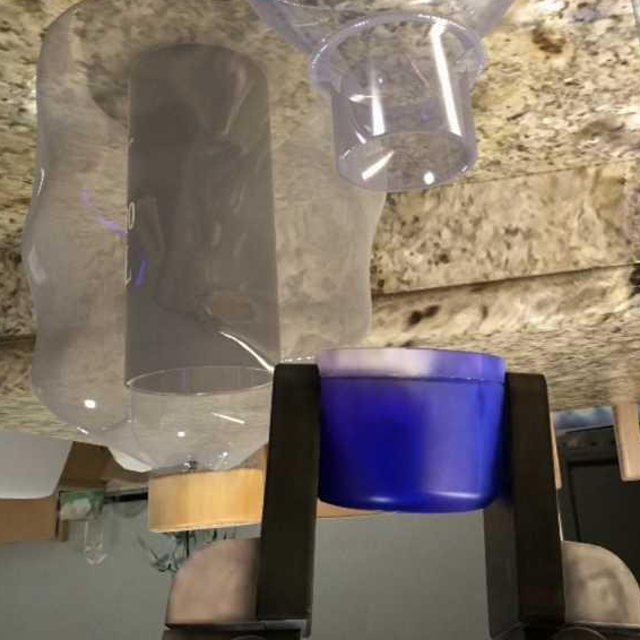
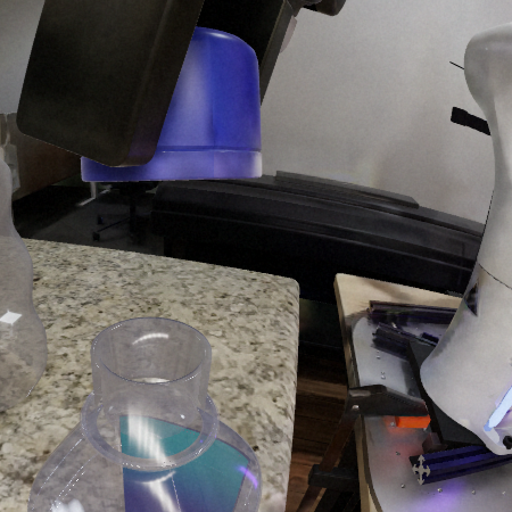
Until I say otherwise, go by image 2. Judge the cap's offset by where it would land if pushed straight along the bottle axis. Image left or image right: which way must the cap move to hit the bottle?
Image left
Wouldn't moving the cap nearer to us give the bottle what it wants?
Yes
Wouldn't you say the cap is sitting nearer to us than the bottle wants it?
No
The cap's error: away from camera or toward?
Away from the camera.
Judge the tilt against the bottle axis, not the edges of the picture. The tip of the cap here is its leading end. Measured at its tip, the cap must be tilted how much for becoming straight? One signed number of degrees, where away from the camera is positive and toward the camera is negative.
+10°
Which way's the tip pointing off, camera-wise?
Toward the camera.
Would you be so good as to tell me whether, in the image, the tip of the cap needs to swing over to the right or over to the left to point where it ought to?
It needs to swing 4° over to the left.
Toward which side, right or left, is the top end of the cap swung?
left
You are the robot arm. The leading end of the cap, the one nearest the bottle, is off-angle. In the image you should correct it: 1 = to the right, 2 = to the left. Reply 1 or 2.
2
